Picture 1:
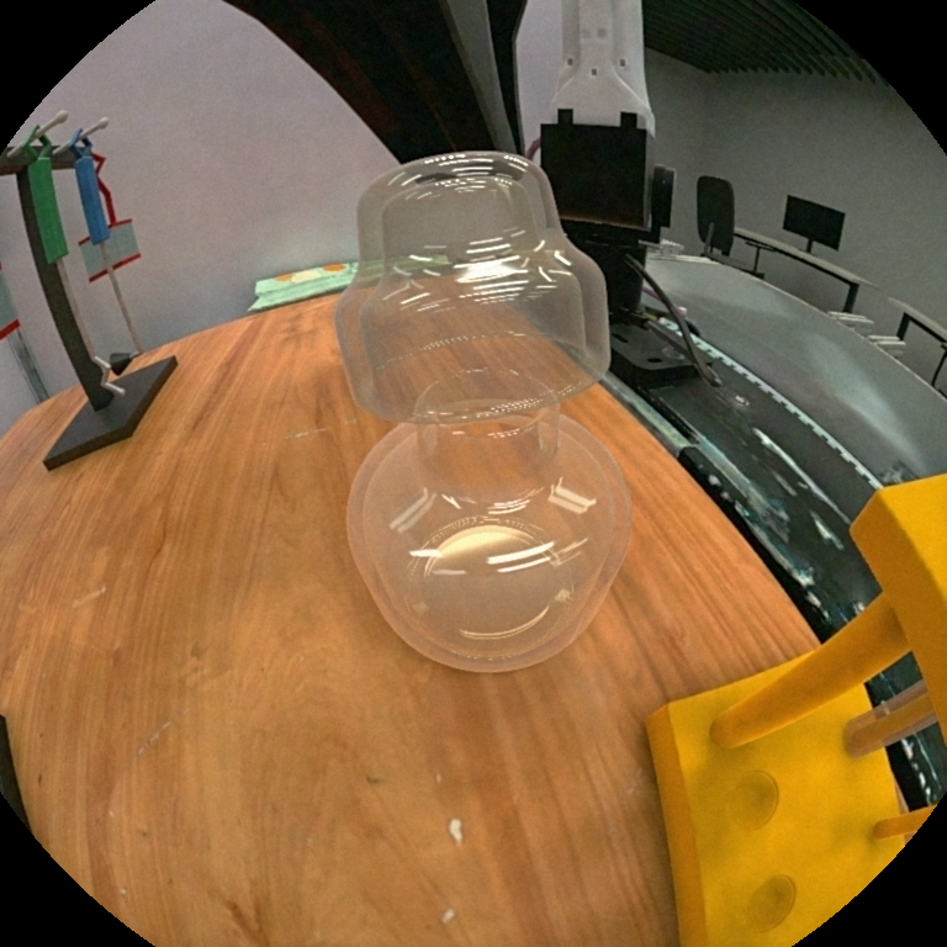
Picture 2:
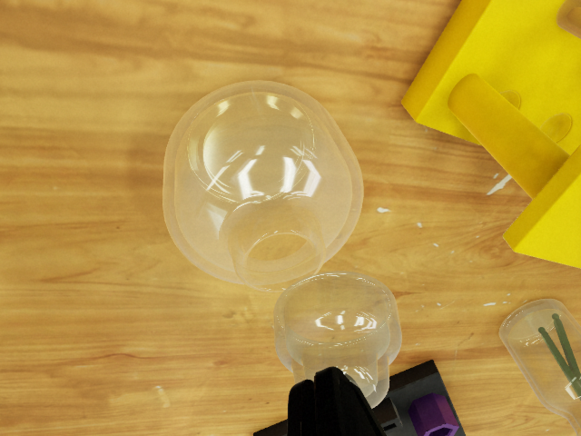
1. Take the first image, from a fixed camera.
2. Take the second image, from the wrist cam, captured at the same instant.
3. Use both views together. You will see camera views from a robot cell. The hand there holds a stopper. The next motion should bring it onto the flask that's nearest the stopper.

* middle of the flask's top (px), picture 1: [486, 397]
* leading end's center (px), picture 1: [479, 368]
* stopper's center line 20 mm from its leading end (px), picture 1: [458, 236]
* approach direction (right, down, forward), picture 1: [0.04, 0.74, 0.67]
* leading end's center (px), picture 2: [334, 310]
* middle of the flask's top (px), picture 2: [281, 263]
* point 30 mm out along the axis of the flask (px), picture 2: [301, 337]
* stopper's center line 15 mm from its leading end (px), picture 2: [338, 351]
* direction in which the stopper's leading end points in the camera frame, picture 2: [-0.01, -0.66, 0.75]
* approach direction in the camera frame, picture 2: [-0.20, -0.63, 0.75]
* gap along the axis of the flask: 1.54 cm
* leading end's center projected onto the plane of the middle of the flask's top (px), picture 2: [322, 275]
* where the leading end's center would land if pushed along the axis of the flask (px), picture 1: [481, 447]
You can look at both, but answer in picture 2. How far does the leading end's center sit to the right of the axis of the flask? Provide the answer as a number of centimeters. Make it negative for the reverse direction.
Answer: 1.19
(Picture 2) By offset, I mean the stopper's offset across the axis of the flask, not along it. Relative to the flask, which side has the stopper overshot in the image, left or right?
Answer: Right
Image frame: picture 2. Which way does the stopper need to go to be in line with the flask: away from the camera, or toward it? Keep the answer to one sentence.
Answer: It needs to go toward the camera.
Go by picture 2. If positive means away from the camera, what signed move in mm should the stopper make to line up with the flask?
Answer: -11.8 mm
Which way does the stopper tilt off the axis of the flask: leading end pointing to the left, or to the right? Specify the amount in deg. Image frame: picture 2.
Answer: 11° right
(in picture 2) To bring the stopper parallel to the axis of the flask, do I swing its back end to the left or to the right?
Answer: right
